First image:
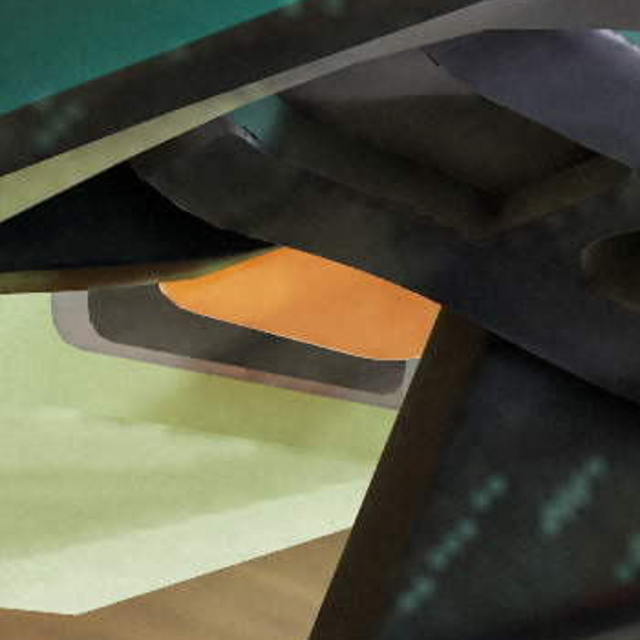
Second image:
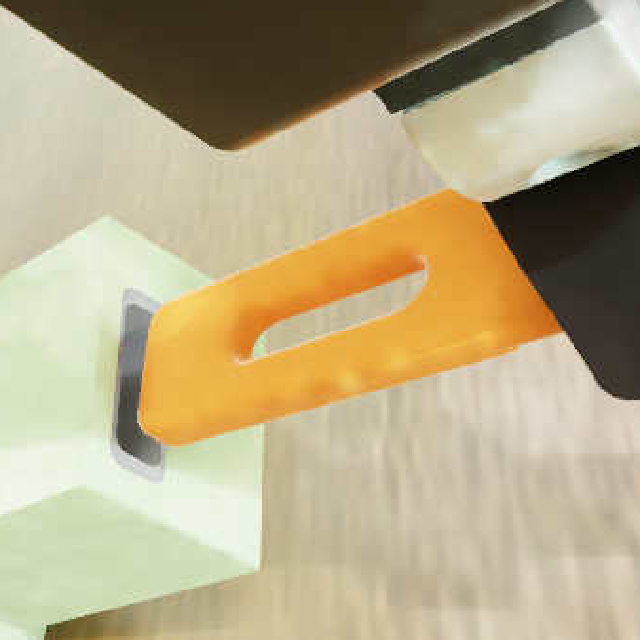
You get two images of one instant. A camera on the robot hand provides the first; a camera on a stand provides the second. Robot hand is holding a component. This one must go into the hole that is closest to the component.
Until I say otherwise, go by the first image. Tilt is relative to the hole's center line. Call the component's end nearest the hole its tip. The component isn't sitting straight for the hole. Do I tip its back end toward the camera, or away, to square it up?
Toward

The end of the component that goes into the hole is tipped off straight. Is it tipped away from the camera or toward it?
toward
